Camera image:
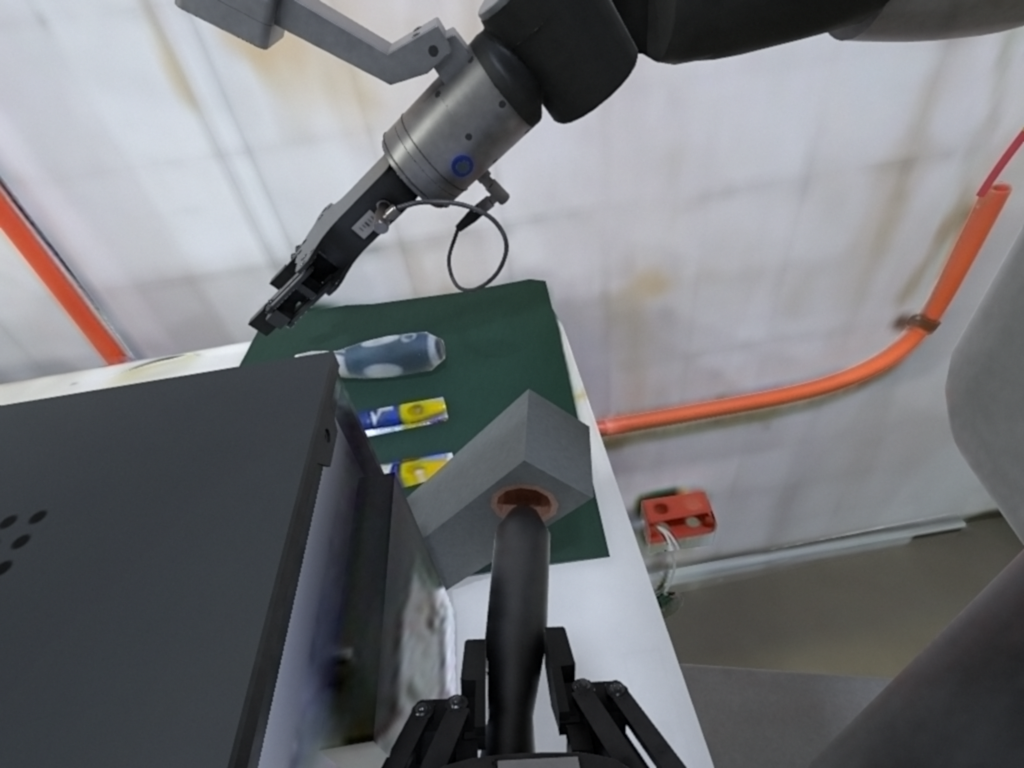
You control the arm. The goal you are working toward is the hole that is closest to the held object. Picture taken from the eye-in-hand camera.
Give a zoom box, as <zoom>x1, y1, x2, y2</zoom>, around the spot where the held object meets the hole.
<zoom>440, 400, 740, 700</zoom>
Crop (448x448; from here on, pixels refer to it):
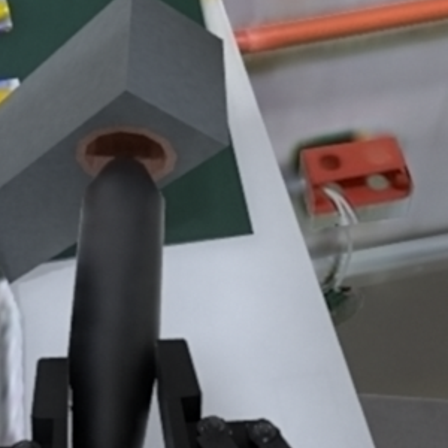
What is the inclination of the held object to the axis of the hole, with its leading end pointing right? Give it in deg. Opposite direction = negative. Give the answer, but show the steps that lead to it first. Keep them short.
Leading end at [124, 171]
50 mm back along its center line: [114, 342]
If it were straight, that would be at [114, 342]
The difference has a component of 0.3 px left
At about 4.02 px/mm, that's 0.3 / 4.02 = 0.1 mm
Its back end leans asin(0.1 / 50) = 0° that way
Final answer: 0
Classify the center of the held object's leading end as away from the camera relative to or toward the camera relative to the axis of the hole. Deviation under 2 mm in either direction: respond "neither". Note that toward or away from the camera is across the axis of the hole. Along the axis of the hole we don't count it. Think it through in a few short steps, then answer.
Leading end at [124, 171], hole at [125, 157]
Gap along the axis ≈ 1.3 mm
Pushed straight in, it lands at [125, 167]
Its miss has a component of 10.6 px away from the camera
Scale that way ≈ 1.97 px/mm
Offset = 10.6 / 1.97 = 5.4 mm
Final answer: away
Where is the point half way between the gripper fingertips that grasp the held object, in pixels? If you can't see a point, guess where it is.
[112, 374]
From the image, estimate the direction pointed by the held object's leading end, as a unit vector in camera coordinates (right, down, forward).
[0.07, -0.66, 0.75]
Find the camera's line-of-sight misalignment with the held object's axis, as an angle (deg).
56°
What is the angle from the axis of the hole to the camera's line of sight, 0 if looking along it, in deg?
55°
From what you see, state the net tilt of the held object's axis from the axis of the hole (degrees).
0°
